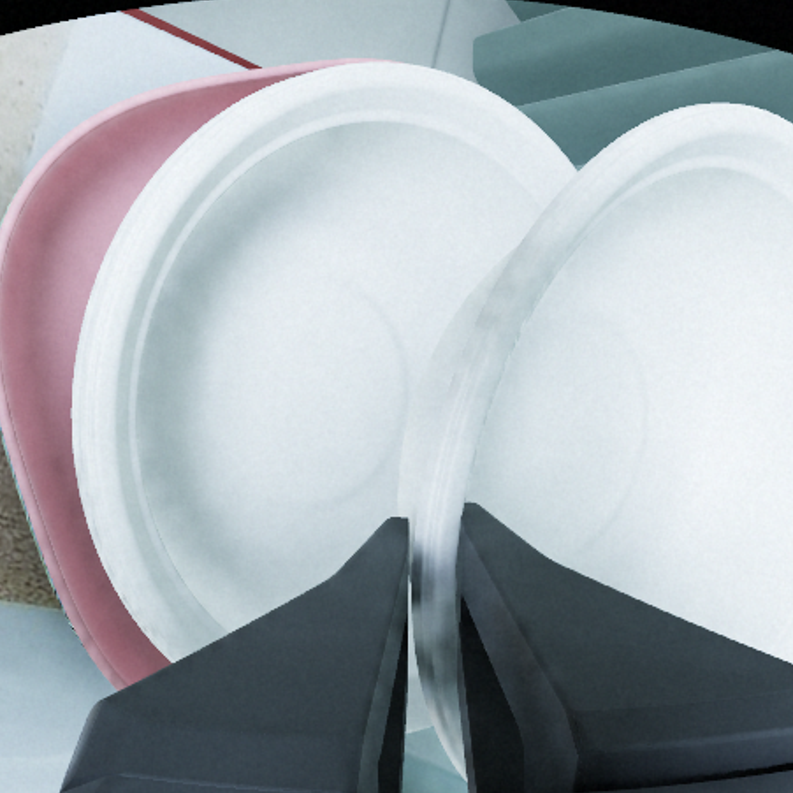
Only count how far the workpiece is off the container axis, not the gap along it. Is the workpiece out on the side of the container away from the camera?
Yes
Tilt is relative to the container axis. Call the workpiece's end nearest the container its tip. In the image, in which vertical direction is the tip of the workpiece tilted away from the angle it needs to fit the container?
Up
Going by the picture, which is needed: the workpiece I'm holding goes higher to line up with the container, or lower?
higher
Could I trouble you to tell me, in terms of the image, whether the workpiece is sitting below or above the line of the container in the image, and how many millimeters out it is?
Below, 3.3 mm
